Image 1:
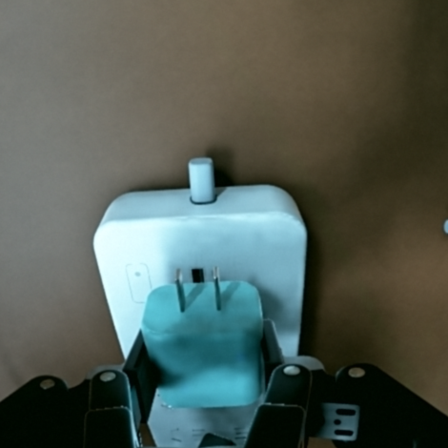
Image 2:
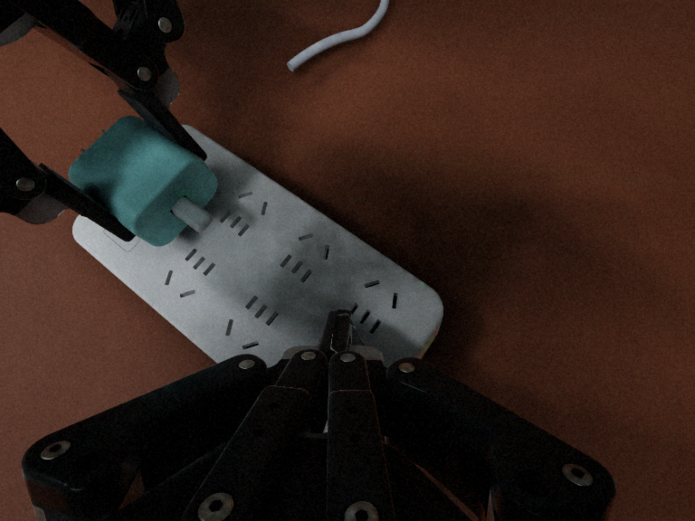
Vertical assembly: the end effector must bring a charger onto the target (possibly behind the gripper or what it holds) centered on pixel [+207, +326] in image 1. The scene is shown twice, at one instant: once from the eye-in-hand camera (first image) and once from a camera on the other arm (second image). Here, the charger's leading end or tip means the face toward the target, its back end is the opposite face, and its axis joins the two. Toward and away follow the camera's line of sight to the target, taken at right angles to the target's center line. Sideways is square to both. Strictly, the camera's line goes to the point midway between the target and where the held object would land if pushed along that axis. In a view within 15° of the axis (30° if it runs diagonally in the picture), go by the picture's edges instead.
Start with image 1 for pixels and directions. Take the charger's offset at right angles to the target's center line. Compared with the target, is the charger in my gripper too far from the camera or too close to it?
It's too close to the camera.
